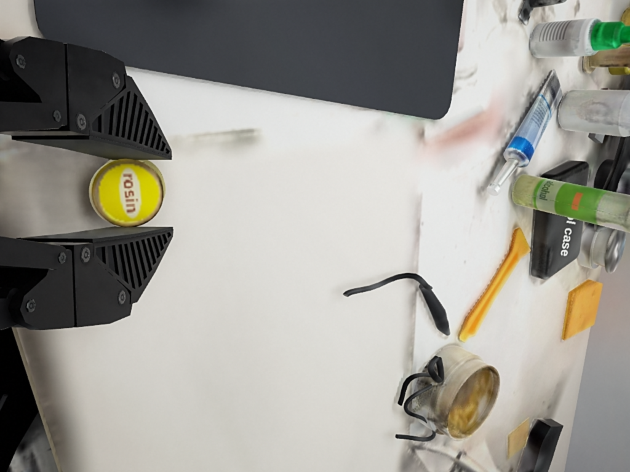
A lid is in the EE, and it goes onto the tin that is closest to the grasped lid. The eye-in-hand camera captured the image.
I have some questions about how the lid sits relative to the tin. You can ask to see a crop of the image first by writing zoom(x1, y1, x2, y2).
zoom(20, 140, 190, 310)
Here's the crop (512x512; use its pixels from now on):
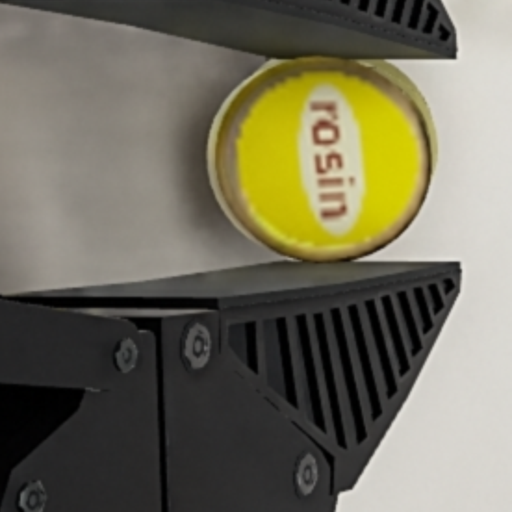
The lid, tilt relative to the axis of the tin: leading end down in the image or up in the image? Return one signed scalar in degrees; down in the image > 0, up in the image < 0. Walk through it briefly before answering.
Leading end at (317, 160)
10 mm back along its center line: (333, 160)
If it were straight, that would be at (335, 173)
The difference has a component of 13.1 px up in the image
At about 6.88 px/mm, that's 13.1 / 6.88 = 1.9 mm
Its back end leans asin(1.9 / 10) = 11° that way, so its leading end points down in the image
So: +11
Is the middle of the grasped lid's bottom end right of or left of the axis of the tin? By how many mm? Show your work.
Leading end at (317, 160), tin at (351, 151)
Gap along the axis ≈ 4.7 mm
Pushed straight on, it lands at (309, 155)
Its miss has a component of 42.5 px left
Scale that way ≈ 6.82 px/mm
Offset = 42.5 / 6.82 = 6.2 mm
So: Left, 6.2 mm
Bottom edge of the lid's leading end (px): (334, 259)
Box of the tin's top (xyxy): [258, 63, 439, 235]
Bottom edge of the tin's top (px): (362, 235)
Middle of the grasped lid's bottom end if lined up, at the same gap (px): (360, 156)
